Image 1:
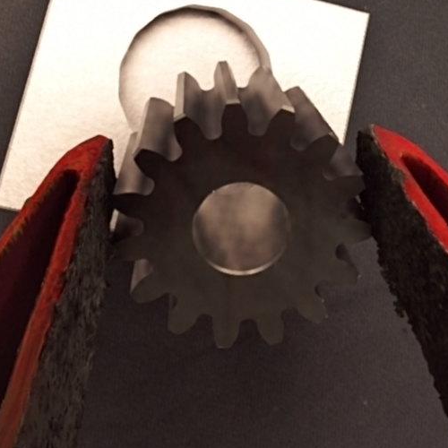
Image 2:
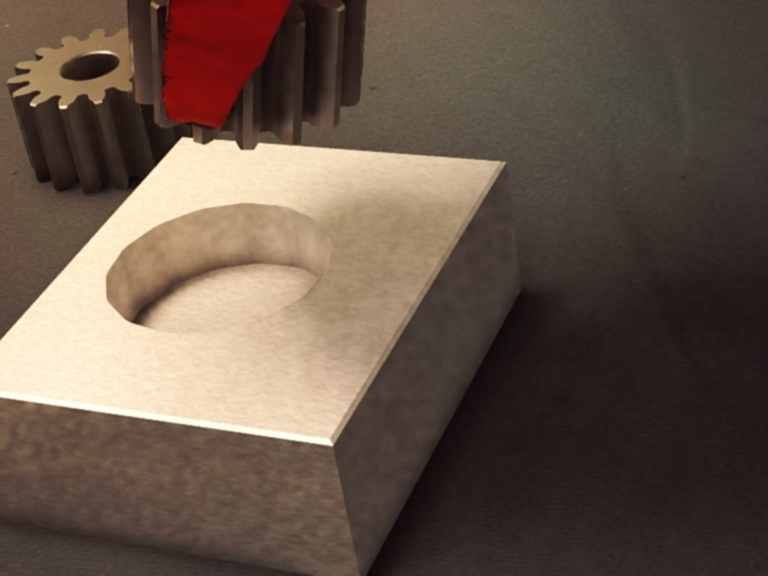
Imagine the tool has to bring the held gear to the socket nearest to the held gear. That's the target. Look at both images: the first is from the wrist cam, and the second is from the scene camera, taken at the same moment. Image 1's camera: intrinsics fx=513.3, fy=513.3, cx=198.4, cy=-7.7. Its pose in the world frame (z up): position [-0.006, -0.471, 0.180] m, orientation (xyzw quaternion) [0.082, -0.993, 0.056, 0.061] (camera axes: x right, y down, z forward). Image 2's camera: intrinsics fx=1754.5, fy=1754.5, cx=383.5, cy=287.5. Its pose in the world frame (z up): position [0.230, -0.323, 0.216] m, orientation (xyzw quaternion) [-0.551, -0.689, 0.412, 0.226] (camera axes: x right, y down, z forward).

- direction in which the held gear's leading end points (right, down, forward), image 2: [-0.06, 0.74, 0.67]
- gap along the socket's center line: 39.1 mm
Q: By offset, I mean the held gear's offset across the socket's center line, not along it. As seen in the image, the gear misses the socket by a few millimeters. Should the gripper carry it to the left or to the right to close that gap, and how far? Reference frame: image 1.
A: To the left, 1.6 mm
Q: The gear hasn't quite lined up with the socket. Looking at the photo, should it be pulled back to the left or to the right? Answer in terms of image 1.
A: It should be pulled back to the left.
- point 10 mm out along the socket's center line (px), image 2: (208, 222)
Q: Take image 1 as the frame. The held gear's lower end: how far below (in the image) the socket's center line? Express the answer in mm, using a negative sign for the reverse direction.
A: 13.0
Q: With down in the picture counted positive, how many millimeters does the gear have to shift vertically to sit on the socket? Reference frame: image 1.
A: -13.0 mm
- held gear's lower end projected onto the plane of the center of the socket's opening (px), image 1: (203, 129)
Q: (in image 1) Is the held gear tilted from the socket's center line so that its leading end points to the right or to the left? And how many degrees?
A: right, 6 degrees
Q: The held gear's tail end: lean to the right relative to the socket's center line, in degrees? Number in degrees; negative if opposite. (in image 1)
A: -6
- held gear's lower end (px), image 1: (229, 159)
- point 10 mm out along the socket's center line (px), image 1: (202, 85)
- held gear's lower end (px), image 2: (246, 80)
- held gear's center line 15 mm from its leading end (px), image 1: (235, 196)
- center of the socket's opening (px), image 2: (218, 264)
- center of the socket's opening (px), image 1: (197, 82)
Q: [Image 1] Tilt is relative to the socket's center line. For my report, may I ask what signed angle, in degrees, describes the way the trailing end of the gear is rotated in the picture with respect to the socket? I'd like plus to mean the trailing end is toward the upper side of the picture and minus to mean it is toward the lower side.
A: -13°
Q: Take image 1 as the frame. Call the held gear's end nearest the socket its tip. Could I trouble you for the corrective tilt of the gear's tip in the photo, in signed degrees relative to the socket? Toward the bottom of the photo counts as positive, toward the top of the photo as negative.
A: +13°
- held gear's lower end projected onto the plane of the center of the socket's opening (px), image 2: (284, 257)
